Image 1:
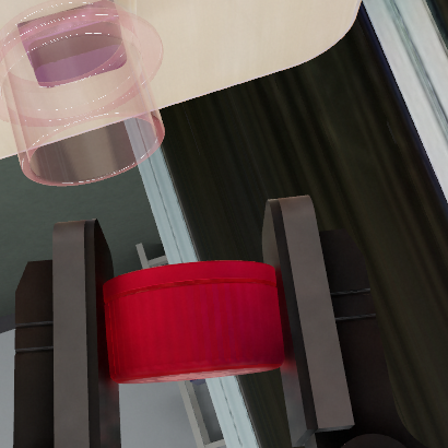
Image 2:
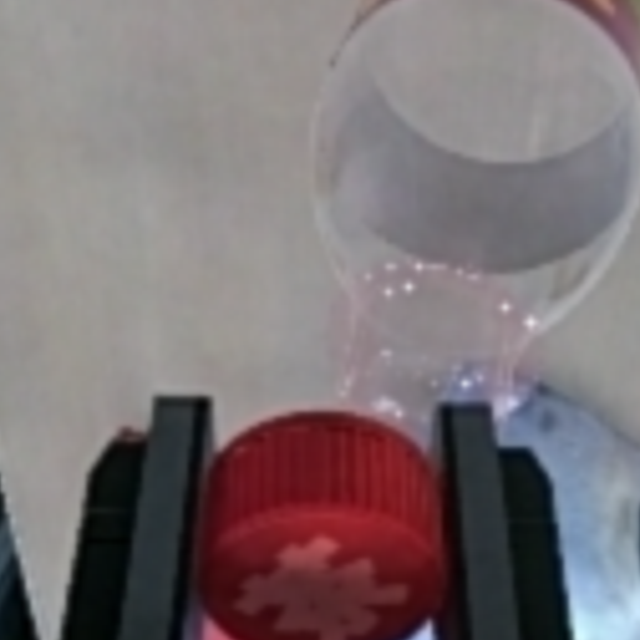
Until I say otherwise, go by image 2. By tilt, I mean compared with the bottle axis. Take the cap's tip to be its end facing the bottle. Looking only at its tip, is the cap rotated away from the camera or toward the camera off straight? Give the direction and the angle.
Away from the camera, 4°
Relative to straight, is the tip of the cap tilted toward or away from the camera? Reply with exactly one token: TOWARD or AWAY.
AWAY
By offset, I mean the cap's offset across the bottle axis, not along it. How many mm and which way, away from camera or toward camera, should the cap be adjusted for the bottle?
6.0 mm away from the camera.
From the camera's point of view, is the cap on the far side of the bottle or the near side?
The near side
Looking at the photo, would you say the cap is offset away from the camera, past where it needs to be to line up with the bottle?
No
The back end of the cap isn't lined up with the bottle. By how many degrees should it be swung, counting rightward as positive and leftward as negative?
-11°
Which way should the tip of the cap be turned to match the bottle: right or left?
Right
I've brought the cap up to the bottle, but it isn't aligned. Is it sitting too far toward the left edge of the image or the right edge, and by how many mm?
The left edge, 9.6 mm
